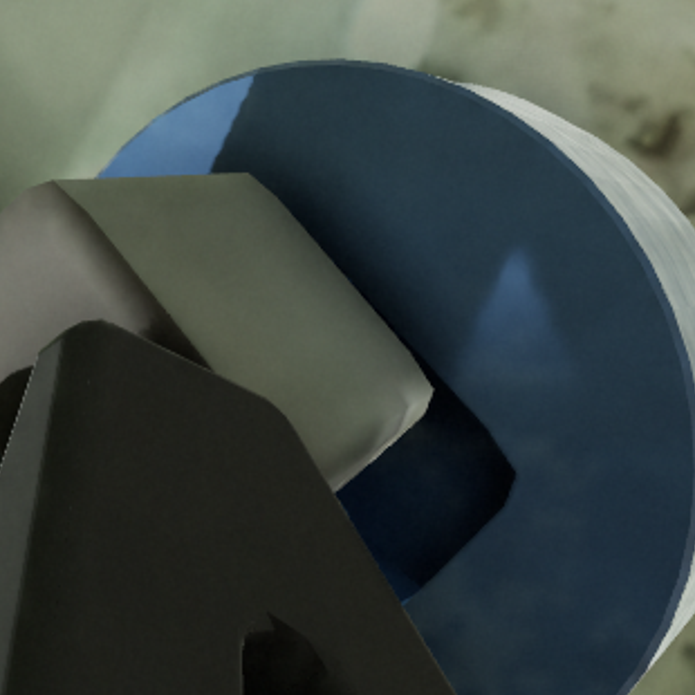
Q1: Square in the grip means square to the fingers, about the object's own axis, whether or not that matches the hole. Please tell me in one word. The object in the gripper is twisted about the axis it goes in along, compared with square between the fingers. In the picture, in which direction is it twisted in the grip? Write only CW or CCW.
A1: CCW

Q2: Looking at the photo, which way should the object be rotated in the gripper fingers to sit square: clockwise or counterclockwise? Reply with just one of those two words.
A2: clockwise

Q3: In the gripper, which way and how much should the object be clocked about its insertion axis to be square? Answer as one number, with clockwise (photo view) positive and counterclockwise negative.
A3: 10°

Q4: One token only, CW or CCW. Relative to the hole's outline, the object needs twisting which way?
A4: CCW

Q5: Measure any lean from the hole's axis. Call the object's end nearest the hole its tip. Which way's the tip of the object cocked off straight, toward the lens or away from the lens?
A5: Away

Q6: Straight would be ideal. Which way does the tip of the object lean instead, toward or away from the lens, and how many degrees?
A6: Away from the lens, 4°

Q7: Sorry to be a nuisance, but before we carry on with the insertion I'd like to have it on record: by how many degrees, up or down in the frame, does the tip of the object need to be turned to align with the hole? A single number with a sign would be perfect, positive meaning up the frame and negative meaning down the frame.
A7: -4°

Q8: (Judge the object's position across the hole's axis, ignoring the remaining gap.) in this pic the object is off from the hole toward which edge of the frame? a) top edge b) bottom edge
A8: a

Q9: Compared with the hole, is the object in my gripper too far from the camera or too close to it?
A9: It's too far from the camera.

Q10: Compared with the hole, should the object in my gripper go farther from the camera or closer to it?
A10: It should go closer to the camera.
